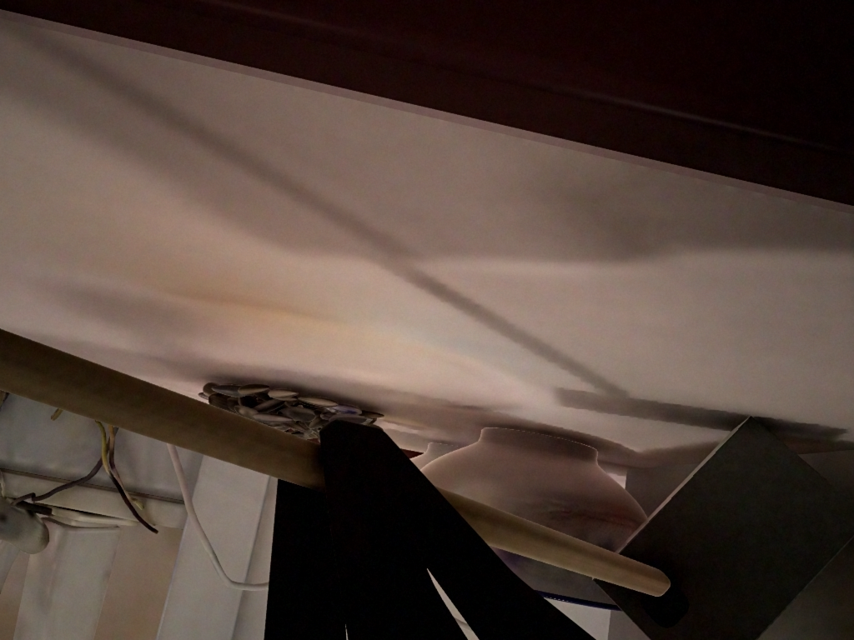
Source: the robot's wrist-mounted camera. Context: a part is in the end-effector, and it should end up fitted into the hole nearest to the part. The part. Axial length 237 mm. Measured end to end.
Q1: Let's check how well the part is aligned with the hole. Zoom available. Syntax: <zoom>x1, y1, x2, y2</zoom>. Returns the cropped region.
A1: <zoom>570, 490, 720, 640</zoom>
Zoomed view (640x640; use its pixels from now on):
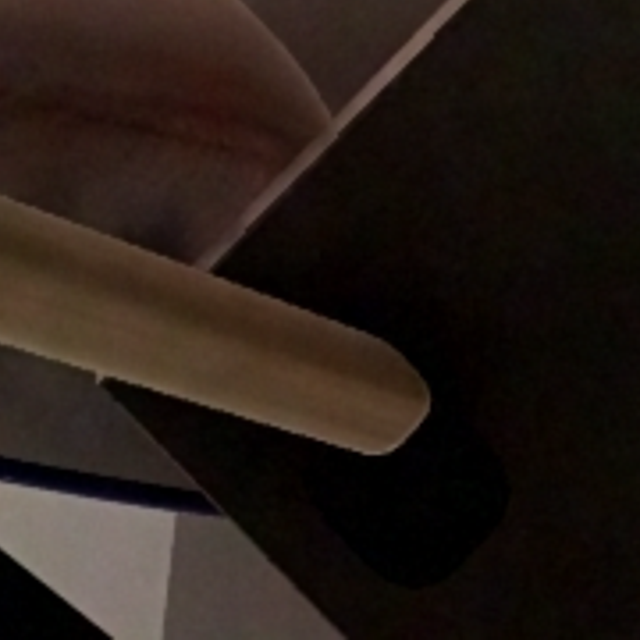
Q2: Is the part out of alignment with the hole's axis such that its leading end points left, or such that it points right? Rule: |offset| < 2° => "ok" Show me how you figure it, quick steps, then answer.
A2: Leading end at [383, 398]
30 mm back along its center line: [201, 336]
If it were straight, that would be at [426, 424]
The difference has a component of 215.2 px left
At about 16.82 px/mm, that's 215.2 / 16.82 = 12.8 mm
Its rear end leans asin(12.8 / 30) = 25° that way, so its leading end points right
Final answer: right
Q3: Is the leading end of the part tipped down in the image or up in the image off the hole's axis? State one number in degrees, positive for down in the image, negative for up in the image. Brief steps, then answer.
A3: Leading end at [383, 398]
30 mm back along its center line: [201, 336]
If it were straight, that would be at [426, 424]
The difference has a component of 83.5 px up in the image
At about 17.24 px/mm, that's 83.5 / 17.24 = 4.8 mm
Its rear end leans asin(4.8 / 30) = 9° that way, so its leading end points down in the image
Final answer: 9
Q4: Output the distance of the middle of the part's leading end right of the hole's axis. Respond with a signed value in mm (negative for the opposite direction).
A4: -1.3
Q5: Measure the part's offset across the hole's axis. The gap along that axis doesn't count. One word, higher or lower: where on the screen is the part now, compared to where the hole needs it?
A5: higher
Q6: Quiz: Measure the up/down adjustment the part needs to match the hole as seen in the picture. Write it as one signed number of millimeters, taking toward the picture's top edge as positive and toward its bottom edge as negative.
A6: -5.6 mm
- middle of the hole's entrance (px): [406, 482]
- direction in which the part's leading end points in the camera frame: [0.60, 0.38, 0.70]
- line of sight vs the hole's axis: 6°
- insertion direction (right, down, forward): [0.21, 0.28, 0.94]
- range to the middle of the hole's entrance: 24.4 cm
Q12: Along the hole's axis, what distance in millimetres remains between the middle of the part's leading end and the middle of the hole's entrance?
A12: Can't tell exactly from nearly end-on: about 0 to 21 mm. A look from the side would help.
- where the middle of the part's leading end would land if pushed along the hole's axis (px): [380, 397]
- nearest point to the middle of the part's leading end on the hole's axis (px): [409, 485]
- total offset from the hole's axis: 5.7 mm
